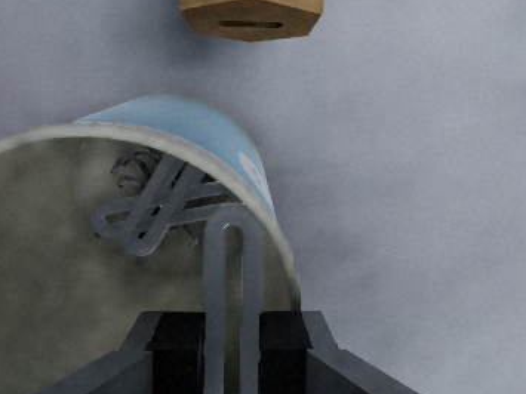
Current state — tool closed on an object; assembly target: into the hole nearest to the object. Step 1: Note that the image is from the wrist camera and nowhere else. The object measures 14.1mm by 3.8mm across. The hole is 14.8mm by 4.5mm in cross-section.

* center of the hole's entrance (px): (250, 24)
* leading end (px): (235, 202)
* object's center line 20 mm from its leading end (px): (233, 289)
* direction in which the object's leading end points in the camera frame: [0.02, -1.00, 0.02]
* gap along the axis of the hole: 41.7 mm
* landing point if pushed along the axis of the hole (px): (239, 24)

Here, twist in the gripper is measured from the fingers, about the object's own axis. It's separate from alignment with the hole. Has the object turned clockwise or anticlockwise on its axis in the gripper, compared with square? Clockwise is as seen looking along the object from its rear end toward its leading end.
anticlockwise

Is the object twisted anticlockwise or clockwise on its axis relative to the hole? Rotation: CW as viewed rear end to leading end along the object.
anticlockwise

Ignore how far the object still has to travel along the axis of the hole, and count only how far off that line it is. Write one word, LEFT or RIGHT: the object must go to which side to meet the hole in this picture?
RIGHT

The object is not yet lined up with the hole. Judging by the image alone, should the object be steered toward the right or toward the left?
Toward the right
